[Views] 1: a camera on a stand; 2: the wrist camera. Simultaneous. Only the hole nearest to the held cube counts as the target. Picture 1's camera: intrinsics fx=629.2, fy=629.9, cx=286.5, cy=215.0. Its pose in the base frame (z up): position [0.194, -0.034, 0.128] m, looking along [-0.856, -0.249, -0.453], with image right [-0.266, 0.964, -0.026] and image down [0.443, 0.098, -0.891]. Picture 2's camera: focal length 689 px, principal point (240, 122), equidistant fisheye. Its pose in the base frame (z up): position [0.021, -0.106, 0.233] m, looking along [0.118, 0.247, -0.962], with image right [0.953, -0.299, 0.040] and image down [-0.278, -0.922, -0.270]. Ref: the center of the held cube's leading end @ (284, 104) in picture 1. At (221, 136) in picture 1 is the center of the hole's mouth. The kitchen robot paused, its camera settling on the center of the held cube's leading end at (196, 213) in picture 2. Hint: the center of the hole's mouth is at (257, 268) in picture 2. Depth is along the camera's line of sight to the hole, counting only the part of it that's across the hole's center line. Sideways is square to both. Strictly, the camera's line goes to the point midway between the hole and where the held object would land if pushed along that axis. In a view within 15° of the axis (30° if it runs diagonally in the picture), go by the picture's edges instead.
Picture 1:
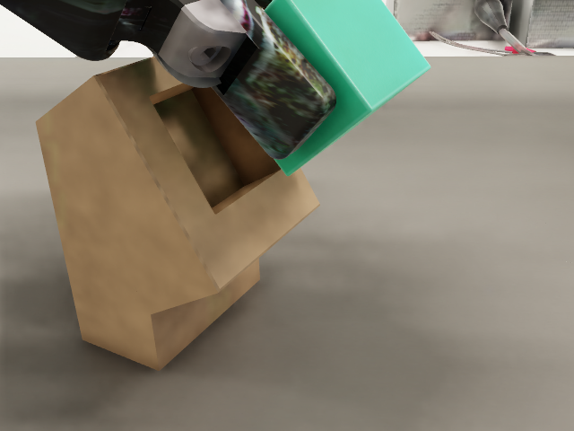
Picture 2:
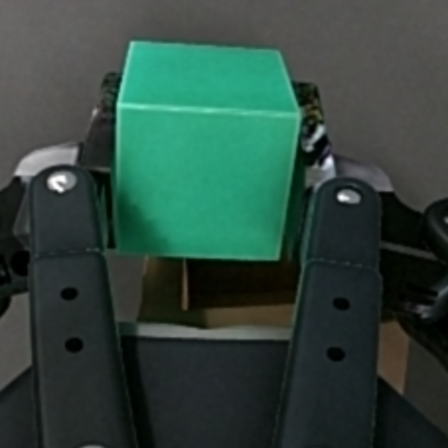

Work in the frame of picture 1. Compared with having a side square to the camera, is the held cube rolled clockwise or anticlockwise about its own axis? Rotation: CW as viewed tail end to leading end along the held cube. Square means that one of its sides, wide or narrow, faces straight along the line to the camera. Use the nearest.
Clockwise
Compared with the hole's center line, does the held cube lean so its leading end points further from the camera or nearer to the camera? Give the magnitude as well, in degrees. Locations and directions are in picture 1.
Further, 6°
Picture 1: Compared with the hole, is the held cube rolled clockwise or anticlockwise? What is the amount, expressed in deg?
Anticlockwise, 1°
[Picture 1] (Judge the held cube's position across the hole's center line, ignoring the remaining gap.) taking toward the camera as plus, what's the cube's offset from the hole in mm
-14 mm
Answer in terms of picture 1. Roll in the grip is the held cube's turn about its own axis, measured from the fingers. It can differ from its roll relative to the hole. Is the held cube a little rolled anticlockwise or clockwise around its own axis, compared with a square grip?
Anticlockwise
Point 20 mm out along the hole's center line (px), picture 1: (270, 108)
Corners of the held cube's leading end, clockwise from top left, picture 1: (208, 74), (281, 40), (349, 131), (286, 177)
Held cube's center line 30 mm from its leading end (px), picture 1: (350, 43)
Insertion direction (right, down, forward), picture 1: [-0.73, 0.29, 0.62]
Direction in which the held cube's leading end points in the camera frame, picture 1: [-0.57, 0.40, 0.72]
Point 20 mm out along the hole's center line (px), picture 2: (256, 191)
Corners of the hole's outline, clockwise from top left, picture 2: (184, 239), (318, 233), (345, 300), (182, 309)
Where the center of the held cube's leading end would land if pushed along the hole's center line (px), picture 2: (199, 269)
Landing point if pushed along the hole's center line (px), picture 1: (248, 124)
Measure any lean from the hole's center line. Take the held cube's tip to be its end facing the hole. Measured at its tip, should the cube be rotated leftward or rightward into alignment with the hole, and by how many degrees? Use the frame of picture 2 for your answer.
Rightward, 7°
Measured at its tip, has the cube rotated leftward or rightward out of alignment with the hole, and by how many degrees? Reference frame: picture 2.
Leftward, 7°
